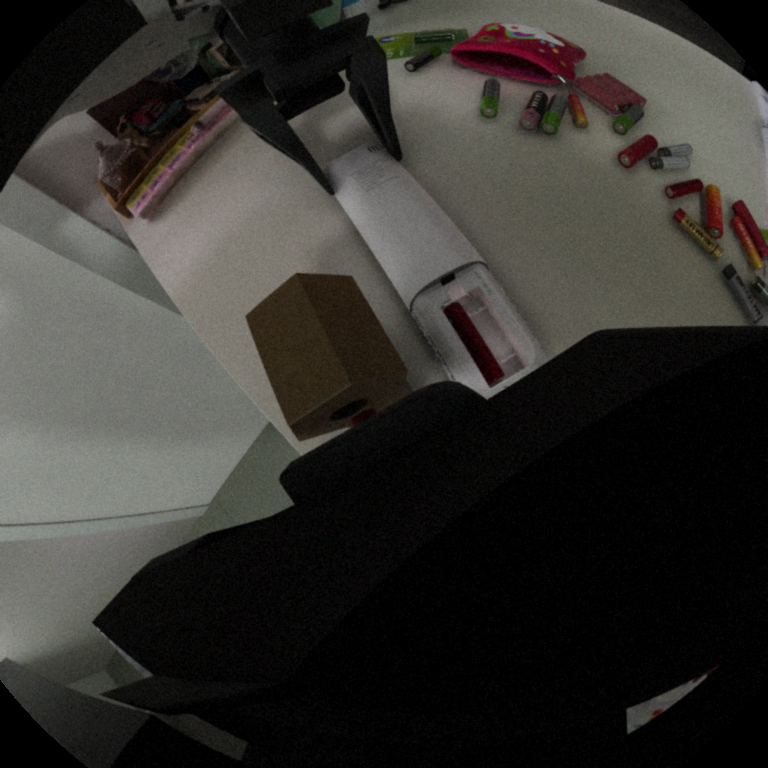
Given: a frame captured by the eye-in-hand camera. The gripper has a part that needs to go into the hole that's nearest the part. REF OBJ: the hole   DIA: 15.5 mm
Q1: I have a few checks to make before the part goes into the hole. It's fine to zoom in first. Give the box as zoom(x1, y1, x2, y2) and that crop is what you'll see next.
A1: zoom(300, 350, 420, 470)
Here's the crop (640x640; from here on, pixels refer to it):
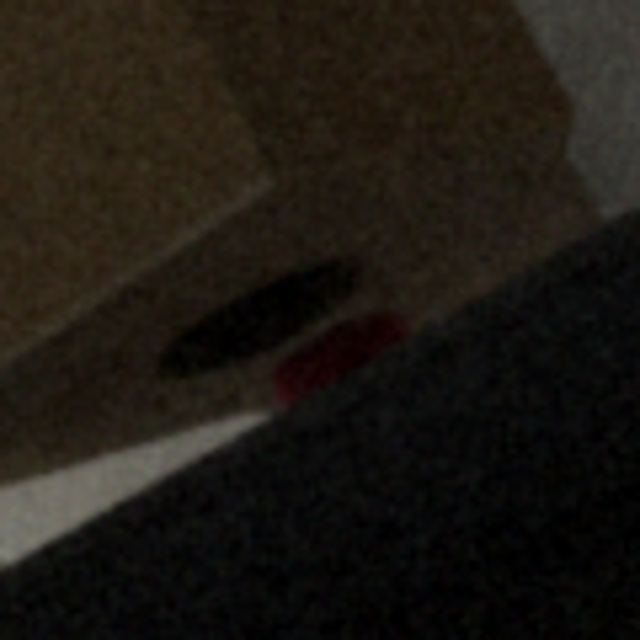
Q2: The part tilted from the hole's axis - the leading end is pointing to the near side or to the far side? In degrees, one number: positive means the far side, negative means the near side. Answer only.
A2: 4
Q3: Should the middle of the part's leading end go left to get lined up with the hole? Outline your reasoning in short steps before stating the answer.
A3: Leading end at (335, 345), hole at (265, 319)
Gap along the axis ≈ 3.3 mm
Pushed straight in, it lands at (312, 302)
Its miss has a component of 49.9 px right
Scale that way ≈ 15.39 px/mm
Offset = 49.9 / 15.39 = 3.2 mm
=> Yes
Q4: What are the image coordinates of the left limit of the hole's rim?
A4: (158, 373)
